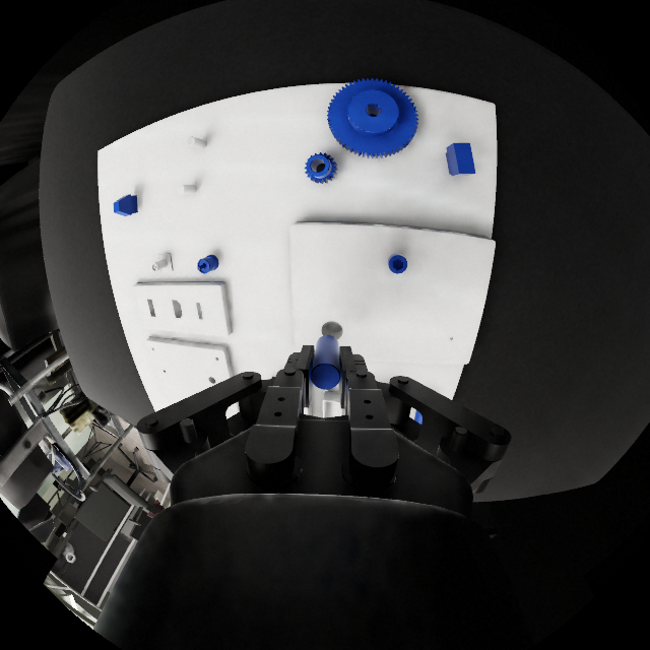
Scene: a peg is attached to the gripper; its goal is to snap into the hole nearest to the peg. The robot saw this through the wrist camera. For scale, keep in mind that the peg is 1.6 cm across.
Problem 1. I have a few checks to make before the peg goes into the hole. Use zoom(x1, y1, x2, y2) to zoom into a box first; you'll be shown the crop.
zoom(270, 280, 410, 420)
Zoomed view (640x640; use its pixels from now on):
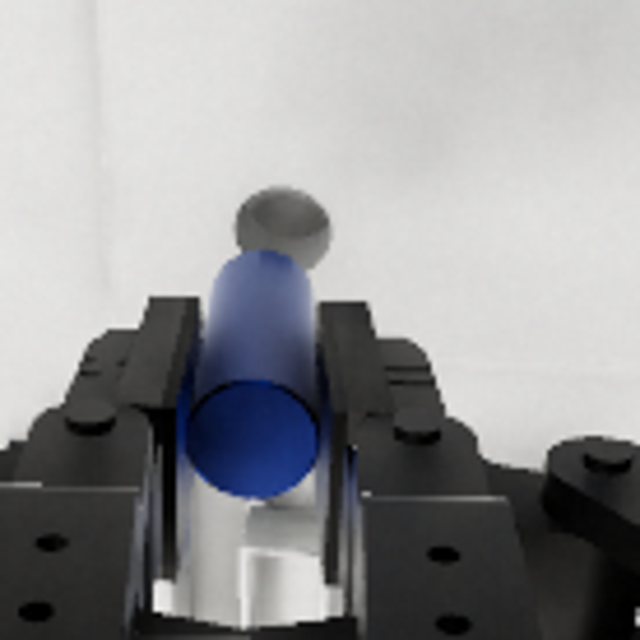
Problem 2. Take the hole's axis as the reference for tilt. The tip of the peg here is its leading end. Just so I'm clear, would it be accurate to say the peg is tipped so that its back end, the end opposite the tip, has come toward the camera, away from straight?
Yes
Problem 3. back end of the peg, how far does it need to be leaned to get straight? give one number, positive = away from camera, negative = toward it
+11°
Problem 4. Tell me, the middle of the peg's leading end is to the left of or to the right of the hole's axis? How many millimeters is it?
left, 0.5 mm
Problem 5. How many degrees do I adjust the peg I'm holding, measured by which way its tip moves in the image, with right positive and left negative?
4°
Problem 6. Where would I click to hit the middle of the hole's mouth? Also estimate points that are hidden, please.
[282, 231]
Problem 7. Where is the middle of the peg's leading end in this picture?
[262, 297]
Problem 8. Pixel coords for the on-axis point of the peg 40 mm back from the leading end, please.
[254, 409]
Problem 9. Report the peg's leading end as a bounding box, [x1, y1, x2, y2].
[210, 248, 313, 345]
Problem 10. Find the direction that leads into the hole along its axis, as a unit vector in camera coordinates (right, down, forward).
[0.14, -0.43, 0.89]
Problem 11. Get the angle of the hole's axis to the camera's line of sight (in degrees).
28°
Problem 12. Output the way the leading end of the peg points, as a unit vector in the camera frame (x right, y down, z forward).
[0.03, -0.27, 0.96]
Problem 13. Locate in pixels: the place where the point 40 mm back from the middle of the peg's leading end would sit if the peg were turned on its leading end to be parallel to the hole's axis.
[219, 453]
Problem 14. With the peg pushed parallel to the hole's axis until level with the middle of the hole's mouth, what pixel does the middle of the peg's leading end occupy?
[279, 232]
